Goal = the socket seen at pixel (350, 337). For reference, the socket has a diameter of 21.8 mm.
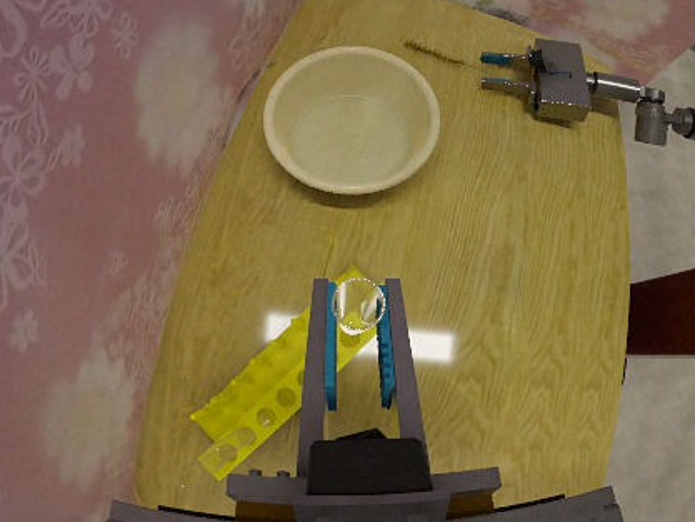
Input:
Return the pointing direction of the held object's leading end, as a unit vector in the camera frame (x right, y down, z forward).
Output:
[-0.09, 0.19, 0.98]
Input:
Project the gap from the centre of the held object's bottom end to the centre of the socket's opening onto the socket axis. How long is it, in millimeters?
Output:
Can't tell exactly when looking along the axis: about 79 to 120 mm. A side view would settle it.
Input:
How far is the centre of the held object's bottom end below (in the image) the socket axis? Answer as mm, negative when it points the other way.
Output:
-11.3
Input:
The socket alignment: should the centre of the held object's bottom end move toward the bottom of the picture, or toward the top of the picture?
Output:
down
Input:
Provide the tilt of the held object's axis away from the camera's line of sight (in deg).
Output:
2
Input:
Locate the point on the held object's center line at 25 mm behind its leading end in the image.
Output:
[352, 322]
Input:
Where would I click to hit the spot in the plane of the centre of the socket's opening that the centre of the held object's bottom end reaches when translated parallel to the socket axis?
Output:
[350, 326]
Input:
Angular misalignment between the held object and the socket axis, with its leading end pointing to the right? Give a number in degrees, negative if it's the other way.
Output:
0
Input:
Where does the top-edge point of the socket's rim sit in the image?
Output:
[350, 326]
